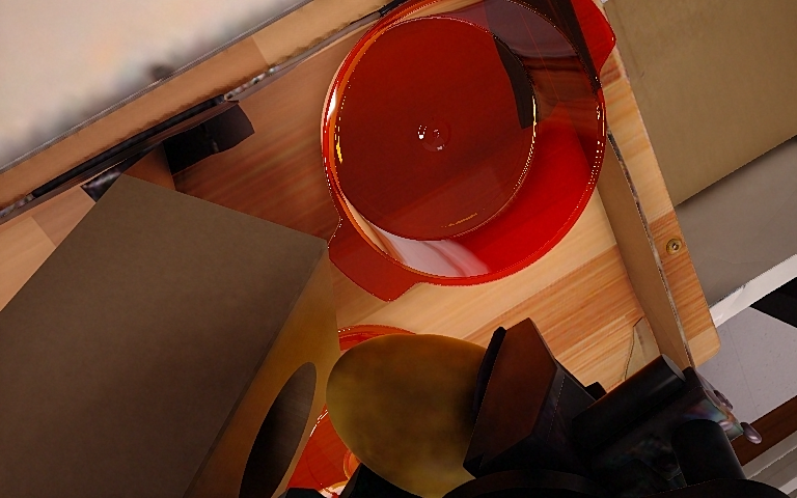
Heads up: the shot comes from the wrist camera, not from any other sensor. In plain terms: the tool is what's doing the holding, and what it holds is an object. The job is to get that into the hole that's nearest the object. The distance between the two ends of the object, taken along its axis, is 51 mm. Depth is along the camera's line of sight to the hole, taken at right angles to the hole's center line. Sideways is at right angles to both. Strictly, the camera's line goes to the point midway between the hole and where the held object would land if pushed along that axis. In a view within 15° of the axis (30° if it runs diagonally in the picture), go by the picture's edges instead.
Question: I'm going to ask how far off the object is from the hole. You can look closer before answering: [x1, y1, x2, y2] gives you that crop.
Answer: [120, 78, 540, 498]
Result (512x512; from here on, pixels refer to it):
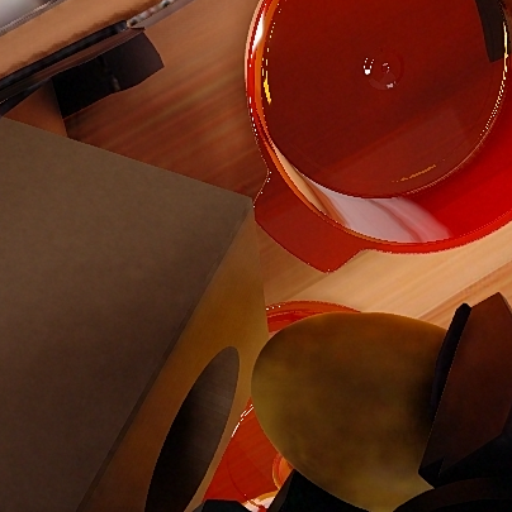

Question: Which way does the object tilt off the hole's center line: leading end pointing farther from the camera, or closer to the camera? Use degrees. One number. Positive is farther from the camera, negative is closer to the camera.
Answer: 2.7

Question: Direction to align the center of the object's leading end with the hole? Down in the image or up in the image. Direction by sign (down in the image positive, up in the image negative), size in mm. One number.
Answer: 16.0

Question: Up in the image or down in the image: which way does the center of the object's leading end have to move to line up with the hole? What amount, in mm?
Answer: Down, 16.0 mm
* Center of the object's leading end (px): [257, 363]
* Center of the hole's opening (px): [196, 440]
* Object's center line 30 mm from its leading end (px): [416, 419]
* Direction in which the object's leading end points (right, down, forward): [-0.94, -0.27, 0.22]
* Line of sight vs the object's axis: 74.8 deg

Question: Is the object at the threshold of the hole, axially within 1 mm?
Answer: No
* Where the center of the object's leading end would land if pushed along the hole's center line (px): [230, 353]
